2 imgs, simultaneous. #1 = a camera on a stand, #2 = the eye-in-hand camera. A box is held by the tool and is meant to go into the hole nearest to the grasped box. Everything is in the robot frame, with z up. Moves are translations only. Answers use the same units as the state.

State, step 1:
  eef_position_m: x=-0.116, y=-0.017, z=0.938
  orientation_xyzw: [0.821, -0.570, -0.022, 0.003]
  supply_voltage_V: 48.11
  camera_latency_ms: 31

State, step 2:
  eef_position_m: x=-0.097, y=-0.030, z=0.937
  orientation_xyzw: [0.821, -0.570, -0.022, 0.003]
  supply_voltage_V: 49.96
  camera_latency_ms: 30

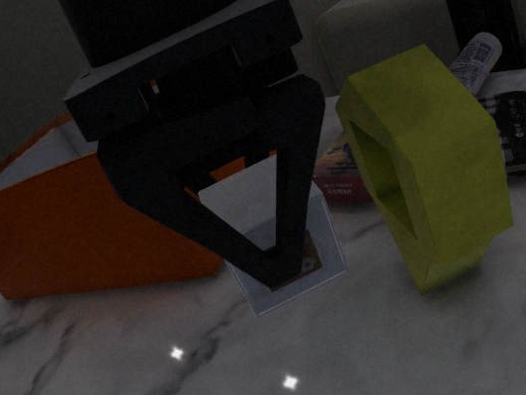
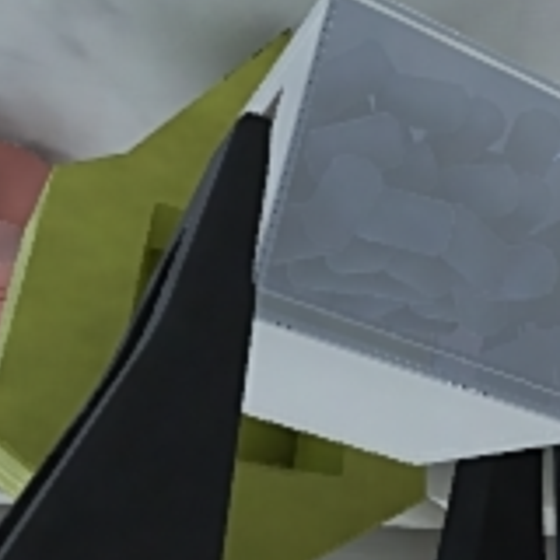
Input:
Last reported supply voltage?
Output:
49.96 V
